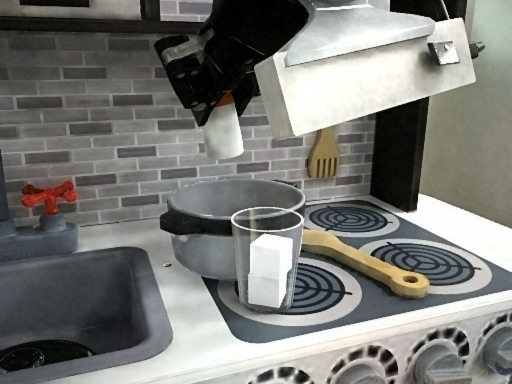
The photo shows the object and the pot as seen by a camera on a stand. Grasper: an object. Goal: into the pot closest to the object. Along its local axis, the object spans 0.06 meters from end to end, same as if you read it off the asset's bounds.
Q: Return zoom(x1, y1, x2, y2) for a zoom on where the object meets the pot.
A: zoom(90, 0, 370, 280)
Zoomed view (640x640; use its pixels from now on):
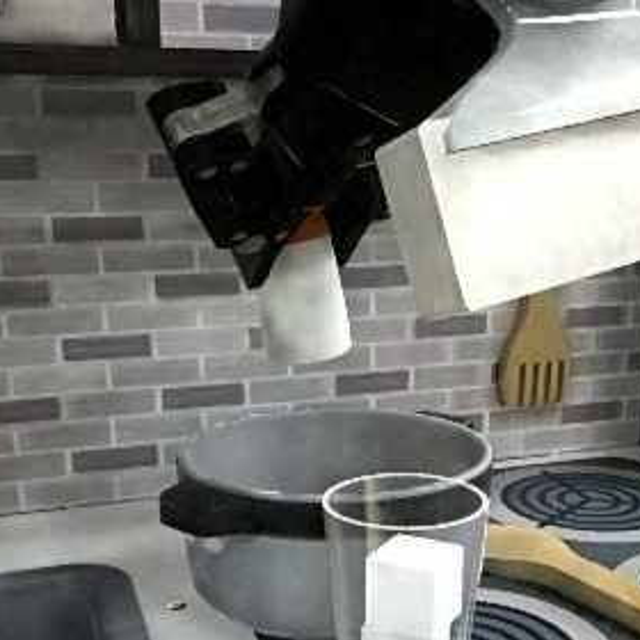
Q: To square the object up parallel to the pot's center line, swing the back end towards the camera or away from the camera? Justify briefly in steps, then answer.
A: If it were straight, the object would be seen about 79° from end-on
It's seen about 75° from end-on
Its back end leans 79 - 75 = 4° towards the camera, so its leading end points away from the camera
=> Away
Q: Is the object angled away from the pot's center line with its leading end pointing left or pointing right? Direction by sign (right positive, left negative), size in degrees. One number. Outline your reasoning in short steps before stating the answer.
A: Leading end at (308, 352)
30 mm back along its center line: (297, 278)
If it were straight, that would be at (307, 276)
The difference has a component of 10.2 px left
At about 2.6 px/mm, that's 10.2 / 2.6 = 3.9 mm
Its back end leans asin(3.9 / 30) = 7° that way, so its leading end points right
=> 7
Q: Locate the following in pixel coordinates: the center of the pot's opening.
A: (335, 445)
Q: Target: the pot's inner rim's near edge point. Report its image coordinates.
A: (338, 494)
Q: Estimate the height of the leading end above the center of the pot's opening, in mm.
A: 36.5
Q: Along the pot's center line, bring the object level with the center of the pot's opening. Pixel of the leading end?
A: (310, 441)
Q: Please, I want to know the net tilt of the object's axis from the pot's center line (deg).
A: 9
